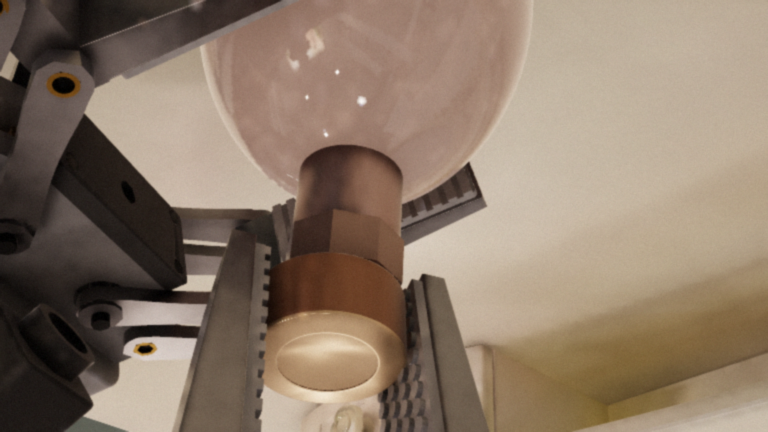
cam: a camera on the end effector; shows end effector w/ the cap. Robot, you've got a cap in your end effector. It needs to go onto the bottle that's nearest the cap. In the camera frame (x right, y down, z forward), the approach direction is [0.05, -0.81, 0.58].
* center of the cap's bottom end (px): (329, 300)
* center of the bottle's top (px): (340, 285)
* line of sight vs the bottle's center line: 59.2°
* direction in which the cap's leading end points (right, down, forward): [-0.01, -0.72, 0.69]
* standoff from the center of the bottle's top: 3.4 mm
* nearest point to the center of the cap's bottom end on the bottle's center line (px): (339, 300)
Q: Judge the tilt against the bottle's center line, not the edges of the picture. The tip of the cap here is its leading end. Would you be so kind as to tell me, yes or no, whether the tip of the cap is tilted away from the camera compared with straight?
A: Yes
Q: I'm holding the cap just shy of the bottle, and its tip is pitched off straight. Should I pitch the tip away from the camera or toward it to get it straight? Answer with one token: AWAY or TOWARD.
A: TOWARD
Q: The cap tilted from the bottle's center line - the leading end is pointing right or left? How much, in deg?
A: left, 2.7°
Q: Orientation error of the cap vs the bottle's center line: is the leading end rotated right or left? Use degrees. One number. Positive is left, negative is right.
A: 2.7
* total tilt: 8.9°
